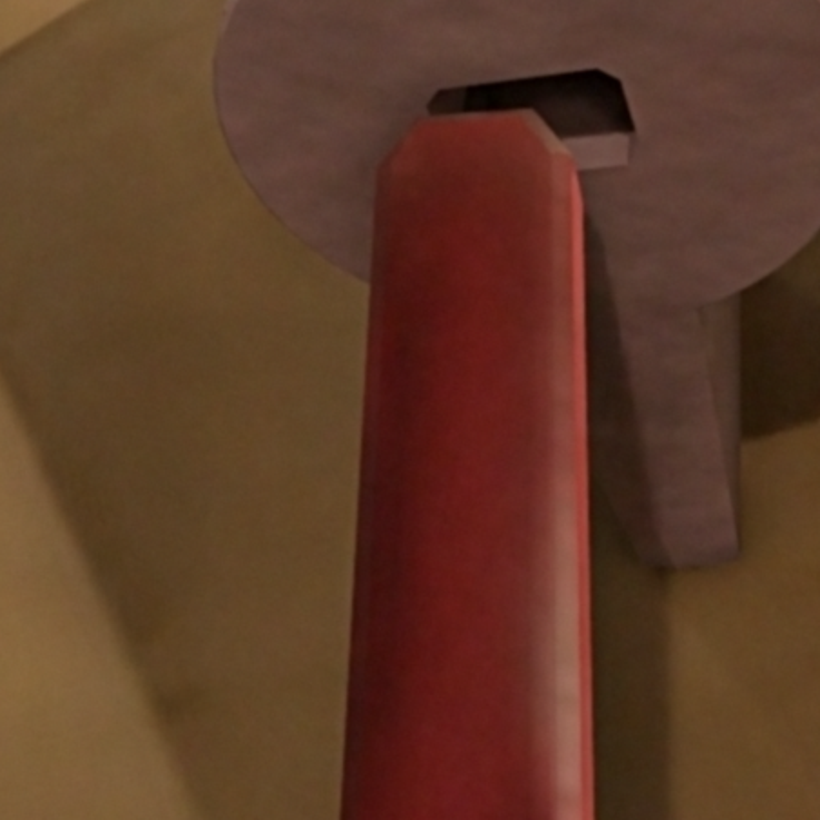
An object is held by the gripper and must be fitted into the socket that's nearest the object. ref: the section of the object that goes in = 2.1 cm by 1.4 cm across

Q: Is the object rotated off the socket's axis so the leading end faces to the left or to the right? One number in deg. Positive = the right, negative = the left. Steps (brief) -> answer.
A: Leading end at [482, 136]
50 mm back along its center line: [469, 593]
If it were straight, that would be at [423, 537]
The difference has a component of 51.7 px to the right
At about 11.03 px/mm, that's 51.7 / 11.03 = 4.7 mm
Its tail end leans asin(4.7 / 50) = 5° that way, so its leading end points to the left
=> -5
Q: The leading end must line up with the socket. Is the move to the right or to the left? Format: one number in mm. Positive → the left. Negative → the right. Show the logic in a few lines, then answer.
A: Leading end at [482, 136], socket at [534, 127]
Gap along the axis ≈ 2.2 mm
Pushed straight in, it lands at [484, 122]
Its miss has a component of 50.1 px to the left
Scale that way ≈ 9.13 px/mm
Offset = 50.1 / 9.13 = 5.5 mm
=> -5.5
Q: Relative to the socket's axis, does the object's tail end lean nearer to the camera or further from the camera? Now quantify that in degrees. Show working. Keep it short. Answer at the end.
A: Leading end at [482, 136]
50 mm back along its center line: [469, 593]
If it were straight, that would be at [423, 537]
The difference has a component of 62.6 px further from the camera
At about 5.8 px/mm, that's 62.6 / 5.8 = 10.8 mm
Its tail end leans asin(10.8 / 50) = 12° that way, so its leading end points nearer to the camera
=> 12° further
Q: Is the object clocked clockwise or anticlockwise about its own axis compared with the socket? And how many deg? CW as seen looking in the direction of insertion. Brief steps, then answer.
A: Across its leading end, its midline runs from [417, 140] to [547, 132]
Matched to the socket, that would run from [419, 145] to [546, 127]
So it's rolled about 8° clockwise
=> 8° clockwise
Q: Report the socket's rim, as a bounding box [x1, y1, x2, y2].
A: [420, 65, 645, 184]
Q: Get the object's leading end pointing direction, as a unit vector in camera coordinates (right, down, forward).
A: [0.03, -0.84, 0.55]
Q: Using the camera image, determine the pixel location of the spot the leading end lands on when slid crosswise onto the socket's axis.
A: [532, 141]
